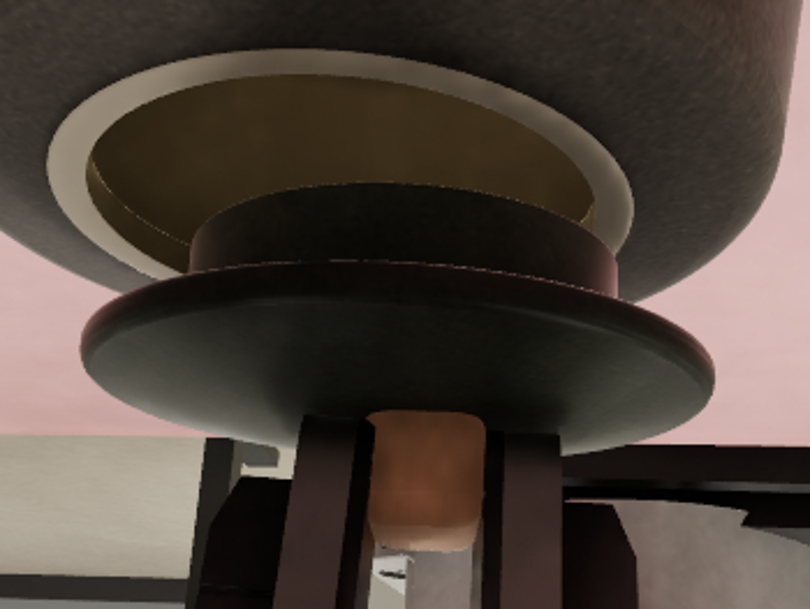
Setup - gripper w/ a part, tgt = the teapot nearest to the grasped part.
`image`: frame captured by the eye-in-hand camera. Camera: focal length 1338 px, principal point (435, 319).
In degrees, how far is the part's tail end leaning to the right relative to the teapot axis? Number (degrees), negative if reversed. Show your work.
Leading end at (404, 266)
20 mm back along its center line: (393, 463)
If it were straight, that would be at (392, 459)
The difference has a component of 2.3 px to the right
At about 10.59 px/mm, that's 2.3 / 10.59 = 0.2 mm
Its tail end leans asin(0.2 / 20) = 1° that way, so its leading end points to the left
Answer: 1
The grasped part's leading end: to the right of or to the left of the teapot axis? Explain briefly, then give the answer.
Leading end at (404, 266), teapot at (342, 215)
Gap along the axis ≈ 5.0 mm
Pushed straight in, it lands at (407, 221)
Its miss has a component of 65.1 px to the right
Scale that way ≈ 9.93 px/mm
Offset = 65.1 / 9.93 = 6.6 mm
Answer: Right
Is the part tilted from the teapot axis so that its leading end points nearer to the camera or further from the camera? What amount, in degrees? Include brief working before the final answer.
Leading end at (404, 266)
20 mm back along its center line: (393, 463)
If it were straight, that would be at (392, 459)
The difference has a component of 5.1 px further from the camera
At about 3.03 px/mm, that's 5.1 / 3.03 = 1.7 mm
Its tail end leans asin(1.7 / 20) = 5° that way, so its leading end points nearer to the camera
Answer: Nearer, 5°
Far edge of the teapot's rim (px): (340, 313)
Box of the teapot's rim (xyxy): [85, 76, 594, 314]
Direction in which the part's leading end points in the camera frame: [0.05, -0.95, 0.30]
